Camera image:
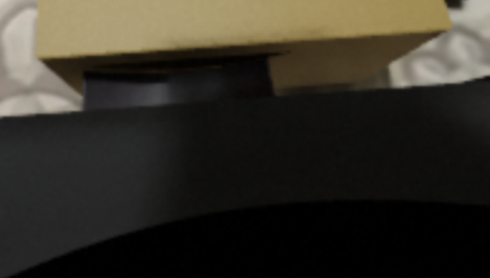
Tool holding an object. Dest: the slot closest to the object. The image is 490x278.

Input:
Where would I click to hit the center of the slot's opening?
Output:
(188, 63)
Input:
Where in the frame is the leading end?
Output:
(175, 68)
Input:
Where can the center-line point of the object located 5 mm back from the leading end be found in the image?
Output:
(176, 86)
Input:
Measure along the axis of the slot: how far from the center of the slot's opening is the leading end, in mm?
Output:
1.0 mm
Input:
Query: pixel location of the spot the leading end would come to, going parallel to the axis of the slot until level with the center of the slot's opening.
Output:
(174, 64)
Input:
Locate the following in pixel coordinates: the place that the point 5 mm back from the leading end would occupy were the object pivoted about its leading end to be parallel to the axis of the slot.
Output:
(176, 86)
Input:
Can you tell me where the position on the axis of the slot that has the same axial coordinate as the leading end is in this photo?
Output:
(188, 67)
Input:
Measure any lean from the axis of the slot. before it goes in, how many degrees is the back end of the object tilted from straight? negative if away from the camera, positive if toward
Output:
+8°
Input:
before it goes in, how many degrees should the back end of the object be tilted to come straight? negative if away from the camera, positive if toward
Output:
-8°
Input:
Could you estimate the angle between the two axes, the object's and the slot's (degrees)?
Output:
8
